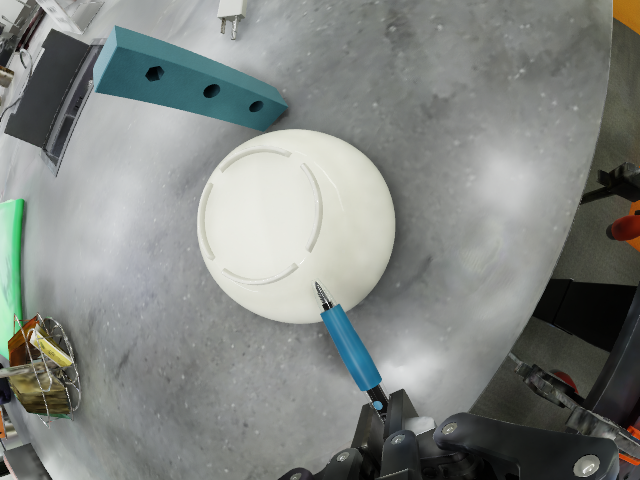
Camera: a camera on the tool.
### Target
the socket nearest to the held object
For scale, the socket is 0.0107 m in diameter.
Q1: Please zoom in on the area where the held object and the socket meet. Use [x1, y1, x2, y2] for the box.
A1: [160, 40, 530, 410]
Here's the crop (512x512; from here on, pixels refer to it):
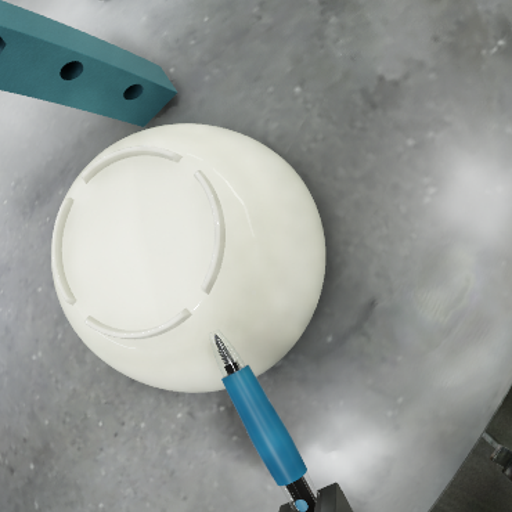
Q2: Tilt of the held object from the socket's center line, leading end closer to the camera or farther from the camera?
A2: Closer
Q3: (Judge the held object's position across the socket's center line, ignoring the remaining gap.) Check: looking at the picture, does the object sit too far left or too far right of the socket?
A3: Too far right
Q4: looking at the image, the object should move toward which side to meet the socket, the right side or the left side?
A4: the left side
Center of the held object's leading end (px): (213, 331)
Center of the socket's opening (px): (71, 70)
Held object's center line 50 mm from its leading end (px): (286, 466)
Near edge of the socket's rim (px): (67, 62)
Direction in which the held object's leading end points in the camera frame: [-0.47, -0.87, 0.16]
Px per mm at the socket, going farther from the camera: 1.6
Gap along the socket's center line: 124 mm
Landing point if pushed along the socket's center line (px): (77, 71)
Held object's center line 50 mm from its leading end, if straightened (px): (289, 467)
